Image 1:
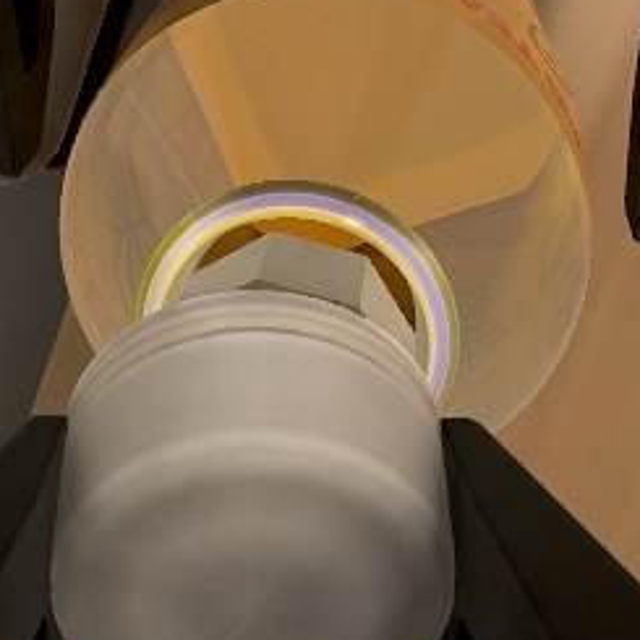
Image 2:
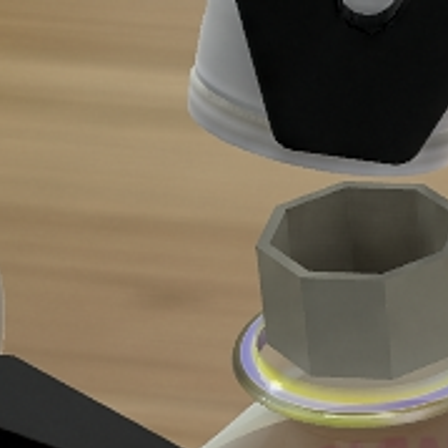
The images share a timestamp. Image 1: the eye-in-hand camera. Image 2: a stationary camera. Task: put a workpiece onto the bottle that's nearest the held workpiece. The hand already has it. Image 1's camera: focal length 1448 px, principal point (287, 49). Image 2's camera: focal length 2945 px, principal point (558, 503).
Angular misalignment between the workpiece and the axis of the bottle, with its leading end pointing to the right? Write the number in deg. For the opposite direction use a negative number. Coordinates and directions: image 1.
-11

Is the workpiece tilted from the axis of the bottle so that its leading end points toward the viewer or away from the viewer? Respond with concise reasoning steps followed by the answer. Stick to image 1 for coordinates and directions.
If it were straight, the workpiece would be seen about 29° from end-on
It's seen about 42° from end-on
Its rear end leans 42 - 29 = 13° away from the viewer, so its leading end points toward the viewer
=> toward

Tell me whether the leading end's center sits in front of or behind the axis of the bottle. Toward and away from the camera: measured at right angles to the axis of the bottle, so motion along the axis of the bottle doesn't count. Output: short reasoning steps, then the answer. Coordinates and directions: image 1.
Image 1: leading end at (253, 444), bottle at (277, 406)
Image 2: leading end at (324, 126), bottle at (363, 229)
Let g be the gap along the axis, d the offset away from image 1's camera, and s the offset to the right in image 1
s ≈ -1.1 mm
In image 1 it looks 3.3 mm out along the axis: 0.46 g + 0.89 d + 0.01 s = 3.3
In image 2 it looks 11.4 mm out along the axis: 0.88 g - 0.12 d + 0.46 s = 11.4
Solving: g = 13.1 mm, d = -3.1 mm
=> in front

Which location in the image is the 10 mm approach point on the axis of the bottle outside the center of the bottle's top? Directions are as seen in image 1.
(262, 462)

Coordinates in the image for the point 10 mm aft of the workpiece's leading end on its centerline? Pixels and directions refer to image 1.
(253, 539)

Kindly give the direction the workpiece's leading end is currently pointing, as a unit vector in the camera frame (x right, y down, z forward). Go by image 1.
[-0.02, -0.45, 0.89]

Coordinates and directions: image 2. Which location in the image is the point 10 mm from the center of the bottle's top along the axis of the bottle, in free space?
(356, 147)

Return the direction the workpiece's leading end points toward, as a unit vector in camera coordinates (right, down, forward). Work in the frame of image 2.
[-0.19, 0.89, 0.41]

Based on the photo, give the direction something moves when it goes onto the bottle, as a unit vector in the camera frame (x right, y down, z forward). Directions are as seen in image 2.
[0.04, 0.83, 0.55]

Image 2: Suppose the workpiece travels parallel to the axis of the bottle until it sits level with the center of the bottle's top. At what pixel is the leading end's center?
(334, 233)

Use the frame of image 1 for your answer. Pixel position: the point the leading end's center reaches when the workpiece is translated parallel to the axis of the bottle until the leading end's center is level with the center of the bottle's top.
(272, 373)

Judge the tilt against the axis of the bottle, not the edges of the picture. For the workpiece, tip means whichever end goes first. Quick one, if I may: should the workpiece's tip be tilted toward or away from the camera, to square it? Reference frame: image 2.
Away

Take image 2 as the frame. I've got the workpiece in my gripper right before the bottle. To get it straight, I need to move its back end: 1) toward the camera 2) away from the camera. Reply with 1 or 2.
1
